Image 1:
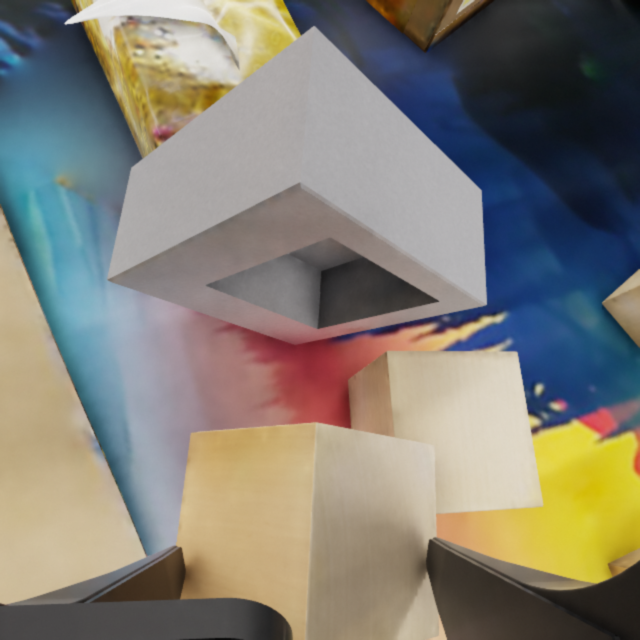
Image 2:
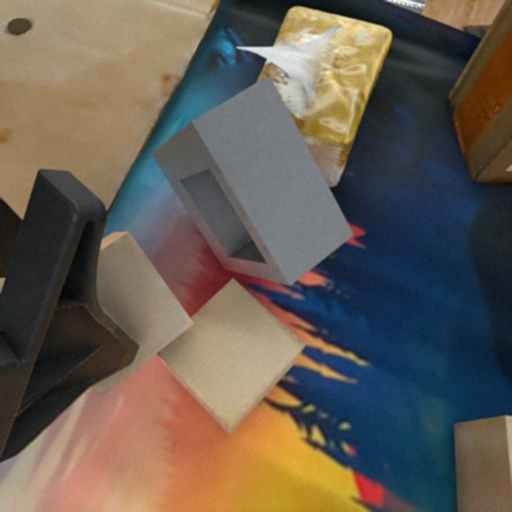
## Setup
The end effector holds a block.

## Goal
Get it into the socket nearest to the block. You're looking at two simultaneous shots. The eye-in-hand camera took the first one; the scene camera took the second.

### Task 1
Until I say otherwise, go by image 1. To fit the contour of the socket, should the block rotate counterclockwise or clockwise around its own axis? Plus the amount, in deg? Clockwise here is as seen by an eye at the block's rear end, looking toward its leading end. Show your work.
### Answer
Across its leading end, its midline runs from (256, 441) to (383, 434)
Matched to the socket, that would run from (255, 441) to (384, 434)
So it's rolled about 0°
So: 0°
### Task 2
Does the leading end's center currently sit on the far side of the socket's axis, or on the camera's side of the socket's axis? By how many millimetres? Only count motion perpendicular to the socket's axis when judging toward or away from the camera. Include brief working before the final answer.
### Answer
Image 1: leading end at (312, 438), socket at (322, 293)
Image 2: leading end at (151, 274), socket at (220, 218)
Let g be the gap along the axis, d the offset away from image 1's camera, and s the offset to the right in image 1
s ≈ -0.1 mm
In image 1 it looks 49.4 mm out along the axis: 0.93 g + 0.37 d = 49.4
In image 2 it looks 3.6 mm across the axis (down is positive): 0.58 d + 0.81 s = 3.6
Solving: g = 50.6 mm, d = 6.3 mm
So: 6.3 mm to the far side
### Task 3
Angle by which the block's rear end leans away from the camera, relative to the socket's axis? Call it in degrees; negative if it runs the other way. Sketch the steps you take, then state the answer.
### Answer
If it were straight, the block would be seen about 84° from end-on
It's seen about 84° from end-on
Its rear end leans 84 - 84 = 0°
So: 0
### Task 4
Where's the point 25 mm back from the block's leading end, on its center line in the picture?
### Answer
(308, 517)
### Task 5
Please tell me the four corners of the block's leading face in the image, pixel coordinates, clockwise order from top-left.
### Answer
(190, 432), (316, 421), (434, 444), (310, 448)
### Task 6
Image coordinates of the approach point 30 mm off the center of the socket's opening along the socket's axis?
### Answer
(317, 374)
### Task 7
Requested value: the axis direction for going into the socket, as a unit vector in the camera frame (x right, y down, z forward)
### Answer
[0.06, -0.94, 0.32]
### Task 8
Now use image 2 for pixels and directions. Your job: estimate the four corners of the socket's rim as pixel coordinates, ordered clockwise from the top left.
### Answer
(179, 179), (209, 168), (267, 264), (228, 256)
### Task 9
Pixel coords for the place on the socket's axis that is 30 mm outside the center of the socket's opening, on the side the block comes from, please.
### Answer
(178, 247)
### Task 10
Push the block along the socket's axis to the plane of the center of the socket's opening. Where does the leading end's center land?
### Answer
(221, 225)
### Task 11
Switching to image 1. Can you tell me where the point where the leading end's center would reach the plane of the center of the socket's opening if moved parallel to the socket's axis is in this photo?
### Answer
(321, 299)
